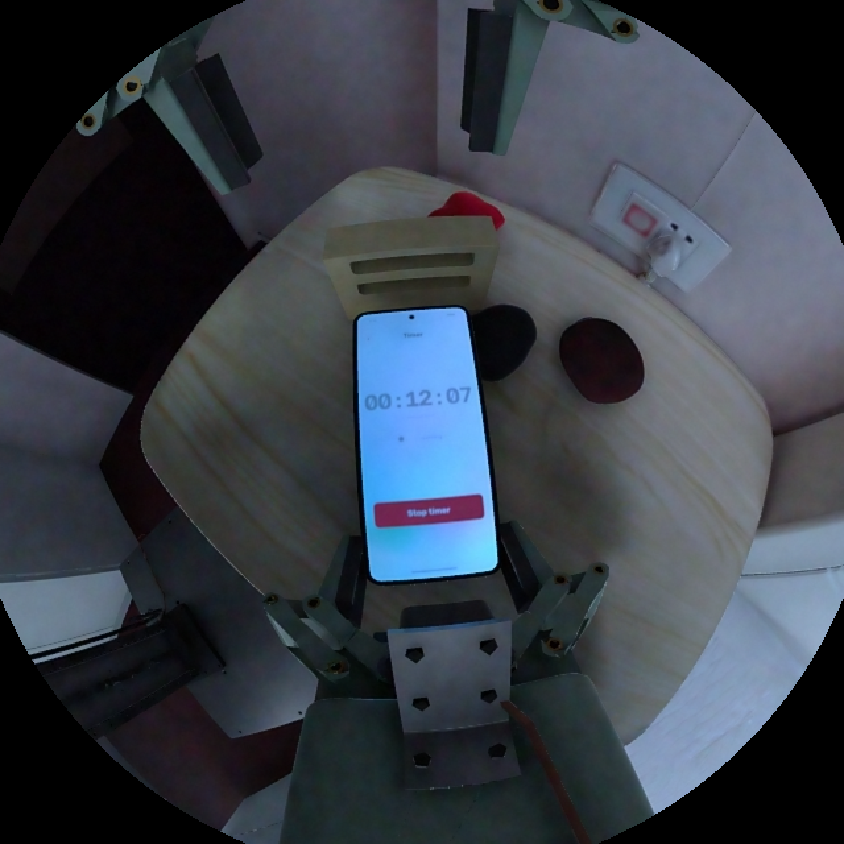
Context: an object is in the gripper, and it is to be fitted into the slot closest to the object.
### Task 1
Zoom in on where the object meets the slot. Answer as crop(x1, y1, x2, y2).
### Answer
crop(200, 190, 710, 700)
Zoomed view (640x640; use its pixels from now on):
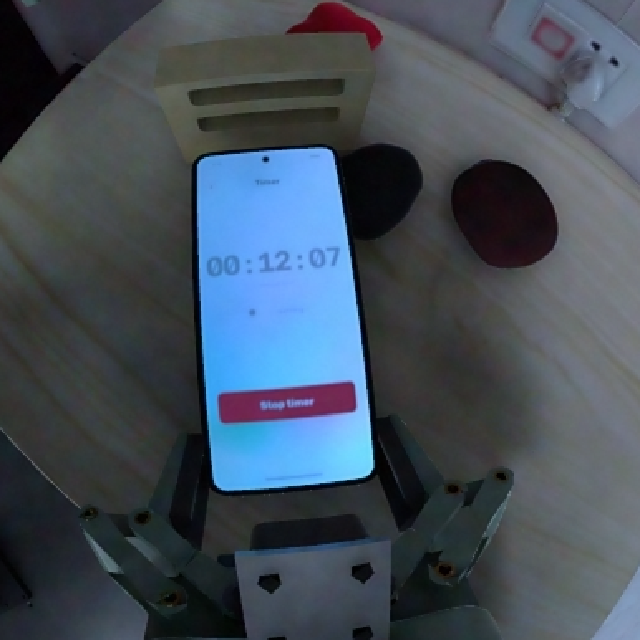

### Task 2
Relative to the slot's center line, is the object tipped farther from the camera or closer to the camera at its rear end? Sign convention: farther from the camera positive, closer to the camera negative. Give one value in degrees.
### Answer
-1.3

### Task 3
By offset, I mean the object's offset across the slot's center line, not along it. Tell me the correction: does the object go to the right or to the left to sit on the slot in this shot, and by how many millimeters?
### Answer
To the right, 3.6 millimeters

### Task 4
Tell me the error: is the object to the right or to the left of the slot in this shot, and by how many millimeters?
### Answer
To the left, 3.6 millimeters

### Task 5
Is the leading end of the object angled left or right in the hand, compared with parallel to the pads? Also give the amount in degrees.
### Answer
0.3° left

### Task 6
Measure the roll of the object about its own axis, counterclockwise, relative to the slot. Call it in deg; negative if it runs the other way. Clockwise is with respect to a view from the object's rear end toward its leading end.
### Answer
-1.3

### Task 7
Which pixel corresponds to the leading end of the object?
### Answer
(264, 151)

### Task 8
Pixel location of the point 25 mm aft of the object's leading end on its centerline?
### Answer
(268, 193)

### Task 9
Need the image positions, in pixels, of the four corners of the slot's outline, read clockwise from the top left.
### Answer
(195, 118), (340, 107), (338, 121), (200, 132)

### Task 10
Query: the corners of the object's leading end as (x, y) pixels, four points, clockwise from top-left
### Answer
(198, 152), (329, 142), (327, 152), (202, 162)

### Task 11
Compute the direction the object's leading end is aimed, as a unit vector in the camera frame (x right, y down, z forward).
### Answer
[-0.09, -0.97, 0.24]

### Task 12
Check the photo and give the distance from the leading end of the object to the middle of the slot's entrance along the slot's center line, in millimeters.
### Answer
21.5

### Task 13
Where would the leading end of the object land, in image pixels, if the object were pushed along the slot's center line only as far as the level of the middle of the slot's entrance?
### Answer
(262, 119)

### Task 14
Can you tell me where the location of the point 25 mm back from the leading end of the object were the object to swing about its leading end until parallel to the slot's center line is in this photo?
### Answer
(268, 193)
